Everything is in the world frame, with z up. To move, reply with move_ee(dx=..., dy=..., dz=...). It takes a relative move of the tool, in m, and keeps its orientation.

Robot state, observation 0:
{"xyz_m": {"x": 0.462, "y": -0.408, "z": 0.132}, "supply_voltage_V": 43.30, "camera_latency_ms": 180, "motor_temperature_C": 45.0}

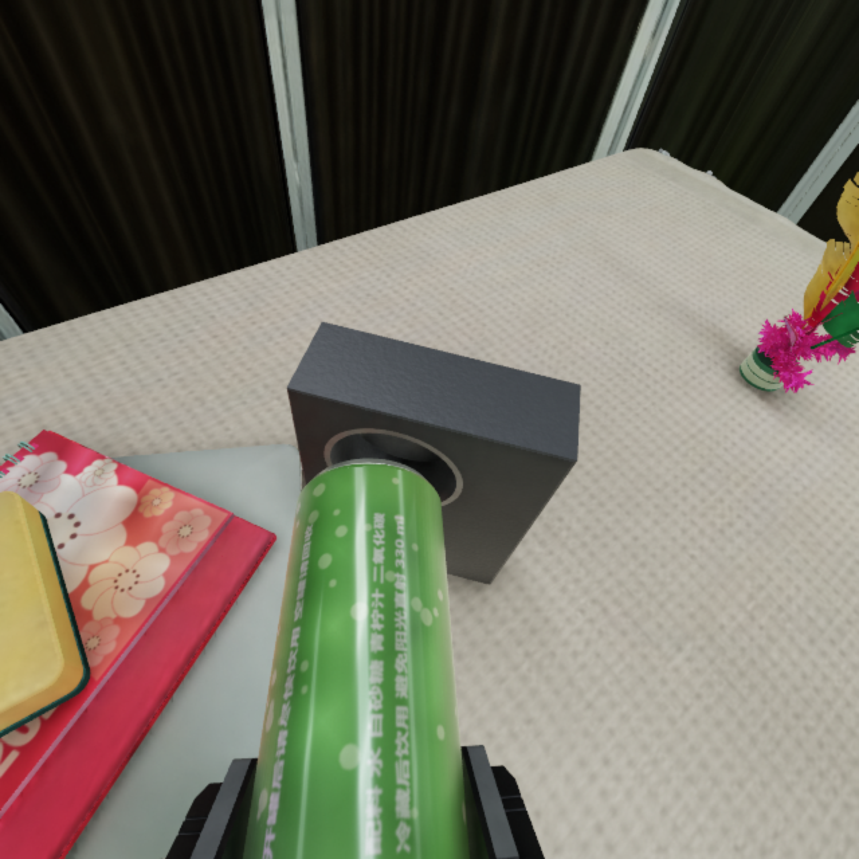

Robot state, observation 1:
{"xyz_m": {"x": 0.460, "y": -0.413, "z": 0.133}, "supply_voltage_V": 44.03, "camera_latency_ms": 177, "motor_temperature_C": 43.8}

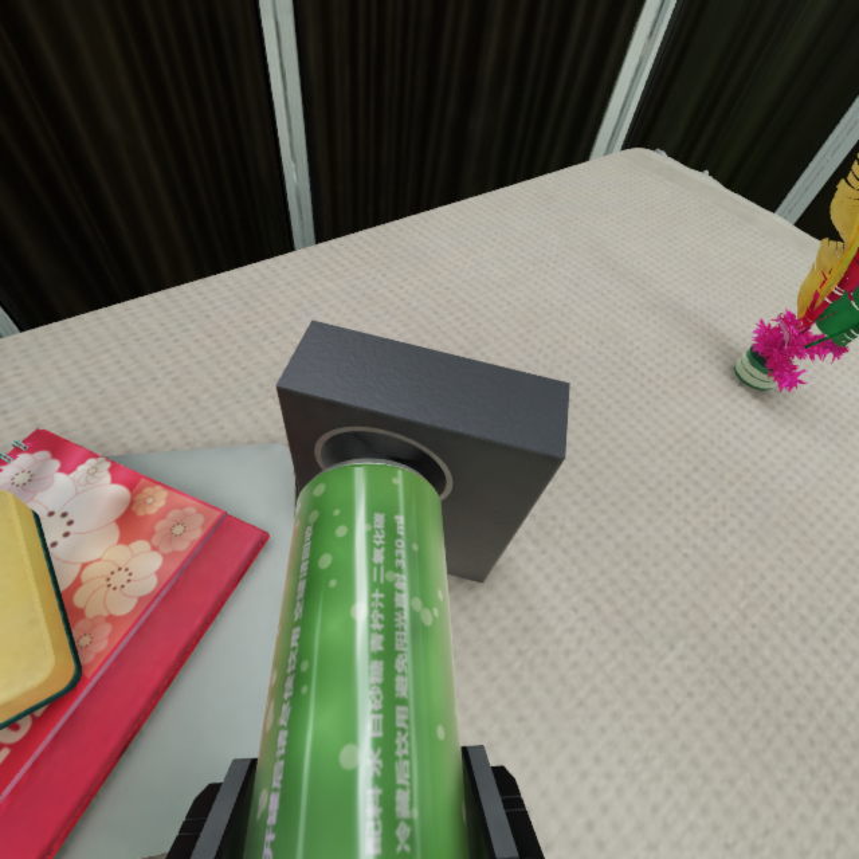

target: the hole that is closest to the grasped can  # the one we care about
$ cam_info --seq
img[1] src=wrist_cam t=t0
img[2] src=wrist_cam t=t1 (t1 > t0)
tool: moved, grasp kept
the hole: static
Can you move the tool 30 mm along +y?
move_ee(dx=0.000, dy=0.030, dz=0.000)
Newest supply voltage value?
44.03 V
